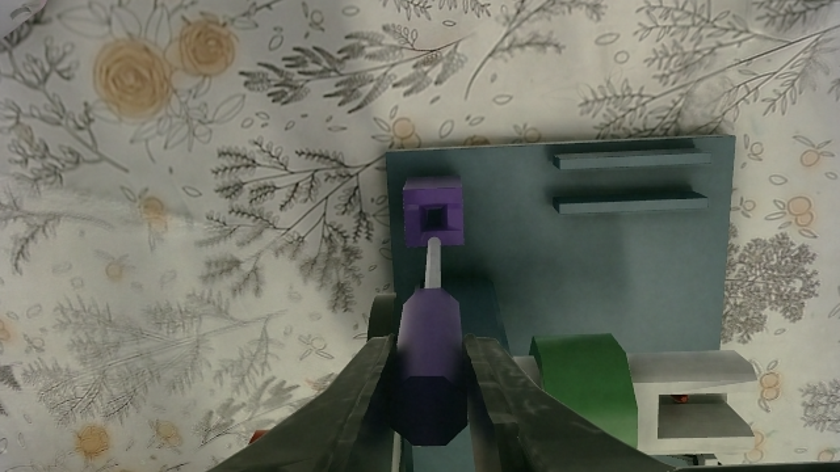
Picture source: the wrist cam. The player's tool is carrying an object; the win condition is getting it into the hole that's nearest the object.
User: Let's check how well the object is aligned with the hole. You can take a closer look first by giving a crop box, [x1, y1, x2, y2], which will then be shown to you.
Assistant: [370, 190, 510, 330]
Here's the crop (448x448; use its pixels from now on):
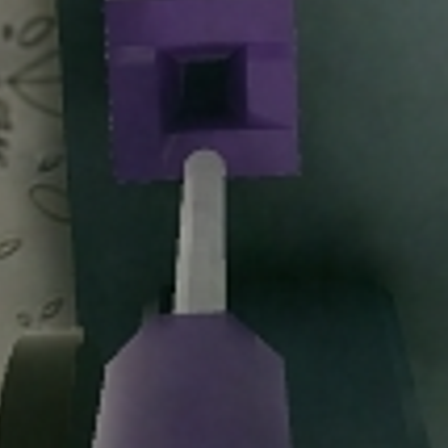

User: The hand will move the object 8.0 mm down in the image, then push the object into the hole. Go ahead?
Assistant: Not yet. That move goes the wrong way. Move the object 8.0 mm up in the image. Then slide it straight in.
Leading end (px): [204, 164]
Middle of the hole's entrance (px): [202, 87]
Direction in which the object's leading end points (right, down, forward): [0.03, -0.24, 0.97]

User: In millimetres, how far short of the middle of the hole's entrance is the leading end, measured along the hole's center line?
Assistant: Hard to tell from nearly end-on: about 1 to 29 mm. A look from the side would settle it.
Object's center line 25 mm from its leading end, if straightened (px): [201, 217]
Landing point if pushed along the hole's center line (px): [205, 144]
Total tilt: 1°
